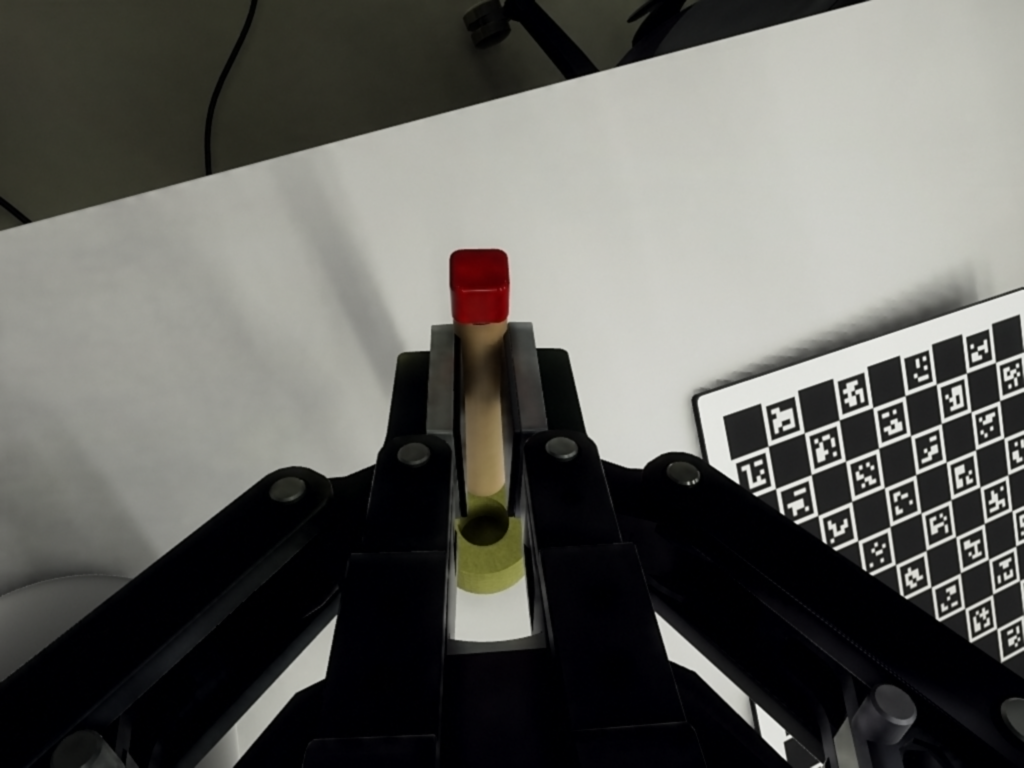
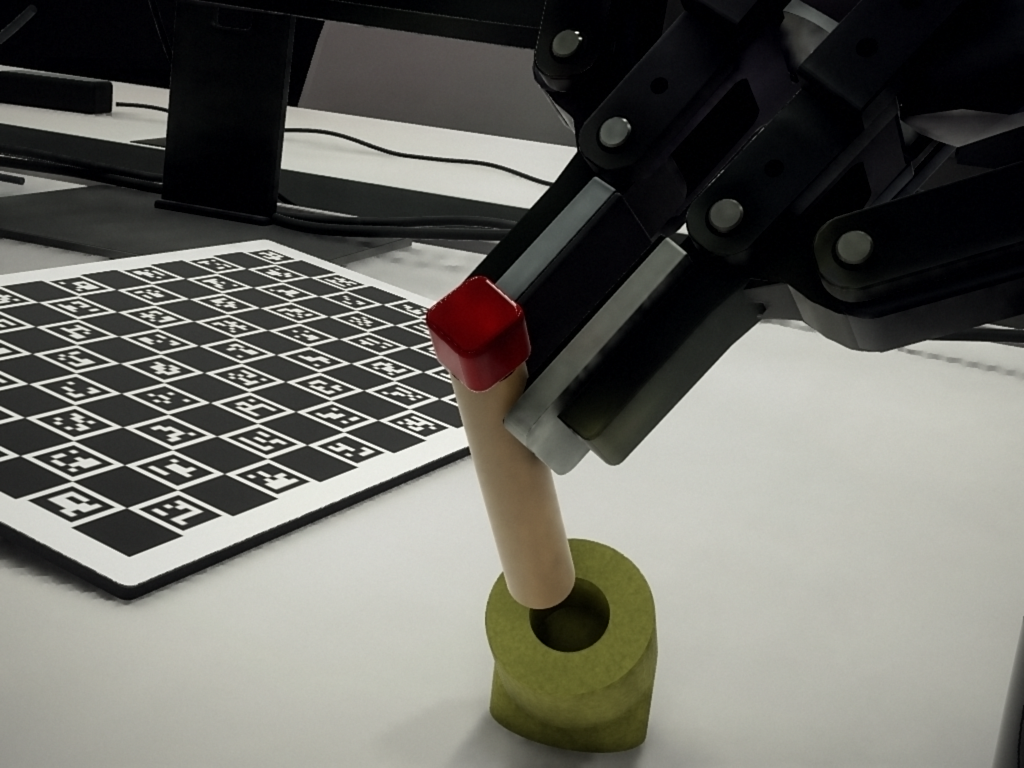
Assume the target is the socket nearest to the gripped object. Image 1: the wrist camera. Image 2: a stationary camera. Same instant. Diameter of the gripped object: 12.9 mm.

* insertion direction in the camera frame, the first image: [-0.01, 0.57, 0.82]
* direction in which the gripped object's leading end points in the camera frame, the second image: [0.13, 0.54, 0.83]
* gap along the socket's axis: 23 mm
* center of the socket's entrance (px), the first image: (483, 521)
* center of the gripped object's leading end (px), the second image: (540, 576)
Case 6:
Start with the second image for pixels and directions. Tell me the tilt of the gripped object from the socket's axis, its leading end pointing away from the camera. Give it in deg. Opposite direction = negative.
0
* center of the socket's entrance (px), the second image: (569, 614)
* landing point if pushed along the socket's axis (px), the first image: (485, 508)
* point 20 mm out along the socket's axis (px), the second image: (561, 571)
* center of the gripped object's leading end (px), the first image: (483, 476)
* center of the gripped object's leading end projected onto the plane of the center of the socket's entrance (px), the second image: (551, 625)
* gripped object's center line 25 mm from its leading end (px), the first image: (482, 431)
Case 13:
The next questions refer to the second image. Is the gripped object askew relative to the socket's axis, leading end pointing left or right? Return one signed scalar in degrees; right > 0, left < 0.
1
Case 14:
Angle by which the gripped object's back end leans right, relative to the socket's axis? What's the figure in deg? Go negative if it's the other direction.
-1
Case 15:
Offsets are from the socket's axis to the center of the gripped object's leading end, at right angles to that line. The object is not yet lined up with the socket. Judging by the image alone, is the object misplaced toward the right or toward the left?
Toward the left
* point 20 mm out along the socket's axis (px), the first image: (481, 493)
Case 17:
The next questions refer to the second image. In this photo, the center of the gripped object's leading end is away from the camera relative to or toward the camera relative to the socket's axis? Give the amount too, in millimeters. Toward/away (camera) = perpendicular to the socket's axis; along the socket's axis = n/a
toward, 2 mm
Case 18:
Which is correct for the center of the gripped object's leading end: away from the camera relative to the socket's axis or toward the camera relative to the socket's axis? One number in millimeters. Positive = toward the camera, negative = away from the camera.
2
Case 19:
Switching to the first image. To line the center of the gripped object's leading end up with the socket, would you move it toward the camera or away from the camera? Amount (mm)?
toward, 4 mm
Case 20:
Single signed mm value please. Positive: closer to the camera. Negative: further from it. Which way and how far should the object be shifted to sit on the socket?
4
